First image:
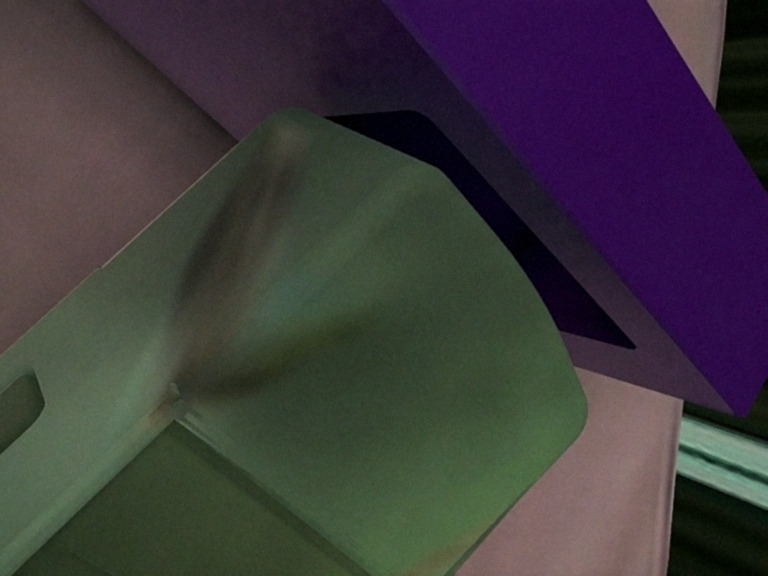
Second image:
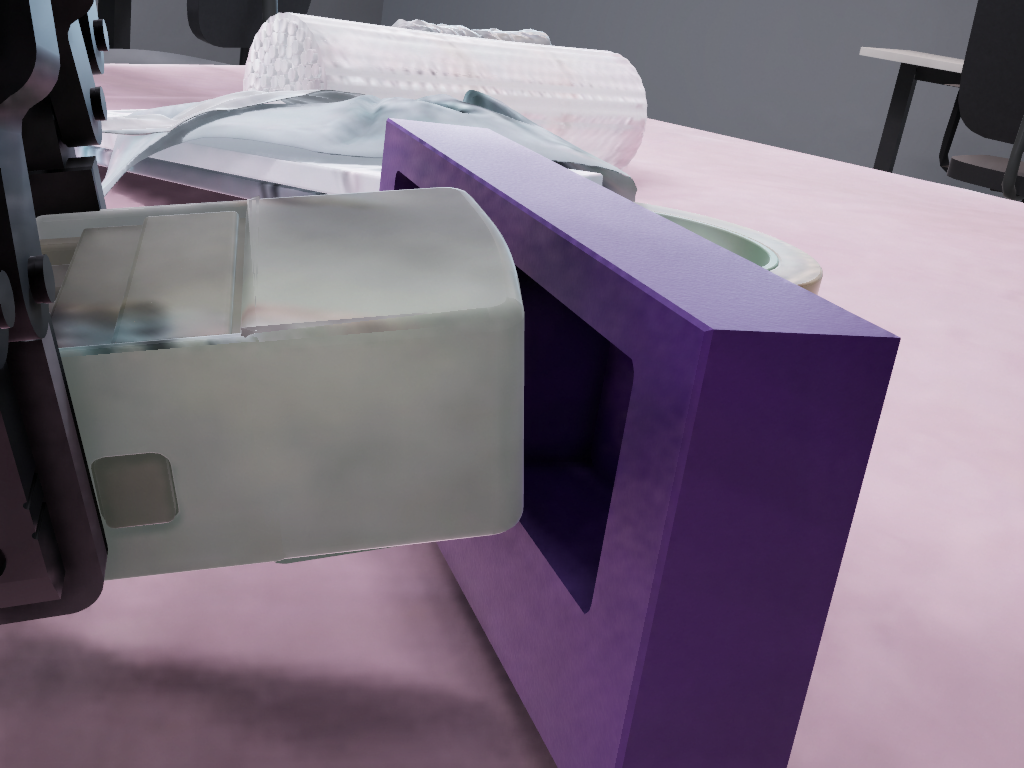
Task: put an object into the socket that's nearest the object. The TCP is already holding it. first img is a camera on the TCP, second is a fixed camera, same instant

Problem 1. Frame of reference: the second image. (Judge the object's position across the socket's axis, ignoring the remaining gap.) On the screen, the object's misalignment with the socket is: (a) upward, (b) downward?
(a) upward
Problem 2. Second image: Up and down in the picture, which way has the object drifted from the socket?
Up
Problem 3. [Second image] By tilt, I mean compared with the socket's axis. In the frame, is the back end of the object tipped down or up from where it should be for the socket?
down
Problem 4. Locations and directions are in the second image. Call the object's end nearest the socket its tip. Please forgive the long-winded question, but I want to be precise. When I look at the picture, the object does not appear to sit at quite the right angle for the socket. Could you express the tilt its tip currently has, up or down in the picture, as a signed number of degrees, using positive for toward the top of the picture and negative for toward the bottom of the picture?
+6.6°
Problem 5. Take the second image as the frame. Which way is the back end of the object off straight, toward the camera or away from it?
Away from the camera, by 10.8°.
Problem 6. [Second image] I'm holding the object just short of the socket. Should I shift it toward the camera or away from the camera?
I should shift it toward the camera.
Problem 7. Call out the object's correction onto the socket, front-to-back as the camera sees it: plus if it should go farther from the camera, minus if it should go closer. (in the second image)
-2 mm
